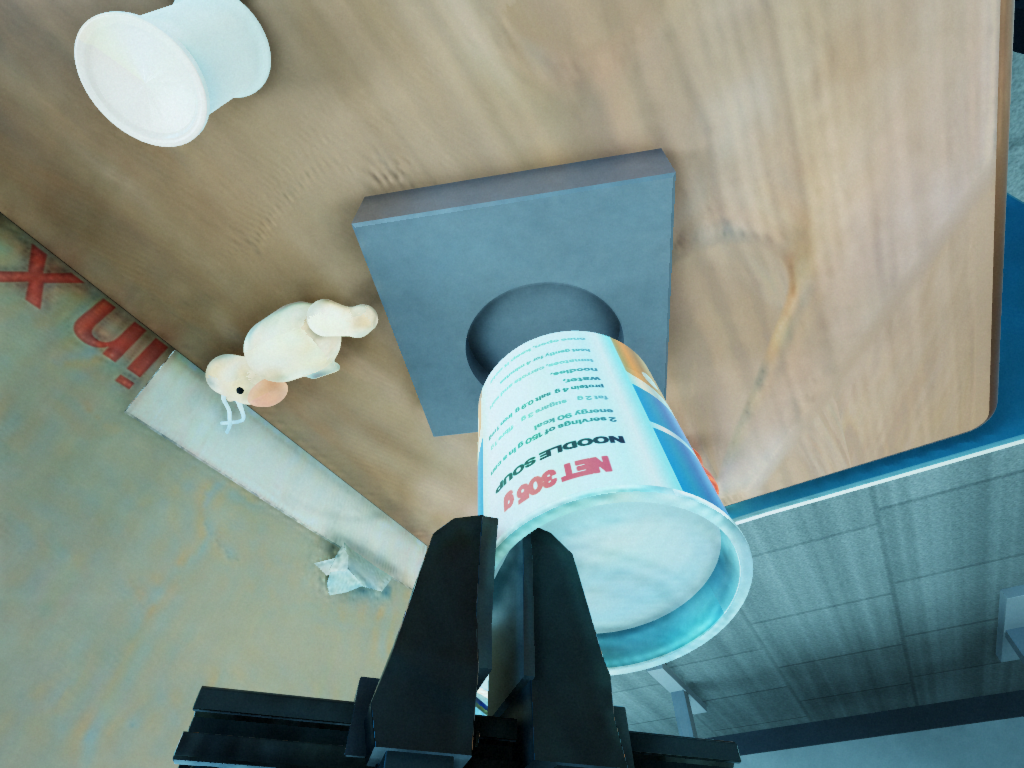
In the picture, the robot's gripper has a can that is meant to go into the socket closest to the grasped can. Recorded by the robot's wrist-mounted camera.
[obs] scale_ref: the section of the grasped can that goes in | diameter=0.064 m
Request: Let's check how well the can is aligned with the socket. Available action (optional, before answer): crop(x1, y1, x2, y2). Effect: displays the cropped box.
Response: crop(190, 90, 800, 700)
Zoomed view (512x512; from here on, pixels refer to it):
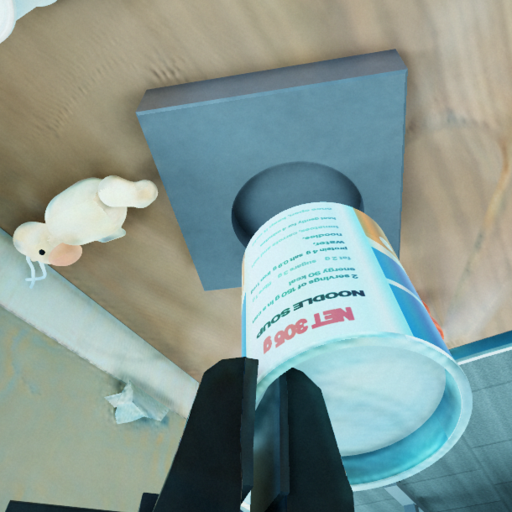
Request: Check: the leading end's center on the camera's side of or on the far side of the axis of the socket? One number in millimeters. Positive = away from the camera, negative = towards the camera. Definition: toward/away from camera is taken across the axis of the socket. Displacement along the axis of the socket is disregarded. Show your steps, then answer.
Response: Leading end at [316, 269], socket at [297, 218]
Gap along the axis ≈ 36.2 mm
Pushed straight in, it lands at [310, 216]
Its miss has a component of 0.7 px towards the camera
Scale that way ≈ 1.6 px/mm
Offset = 0.7 / 1.6 = 0.4 mm
Answer: -0.4
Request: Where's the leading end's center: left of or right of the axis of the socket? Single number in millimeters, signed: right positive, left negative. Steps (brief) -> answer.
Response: Leading end at [316, 269], socket at [297, 218]
Gap along the axis ≈ 36.2 mm
Pushed straight in, it lands at [310, 216]
Its miss has a component of 13.3 px right
Scale that way ≈ 2.05 px/mm
Offset = 13.3 / 2.05 = 6.5 mm
Answer: +6.5
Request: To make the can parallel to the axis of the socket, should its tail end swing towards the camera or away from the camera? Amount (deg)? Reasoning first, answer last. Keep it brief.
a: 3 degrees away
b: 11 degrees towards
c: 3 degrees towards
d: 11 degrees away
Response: Leading end at [316, 269]
50 mm back along its center line: [337, 353]
If it were straight, that would be at [327, 371]
The difference has a component of 15.4 px towards the camera
At about 1.66 px/mm, that's 15.4 / 1.66 = 9.3 mm
Its tail end leans asin(9.3 / 50) = 11° that way, so its leading end points away from the camera
Answer: d
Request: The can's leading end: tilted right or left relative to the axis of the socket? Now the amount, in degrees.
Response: 4 degrees left
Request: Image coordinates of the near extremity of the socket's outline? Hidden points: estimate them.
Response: [291, 161]
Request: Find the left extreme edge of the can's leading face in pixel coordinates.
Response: [242, 279]
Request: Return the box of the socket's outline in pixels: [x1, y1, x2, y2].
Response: [231, 161, 364, 265]
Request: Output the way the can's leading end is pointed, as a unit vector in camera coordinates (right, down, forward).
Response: [-0.05, -0.51, 0.86]
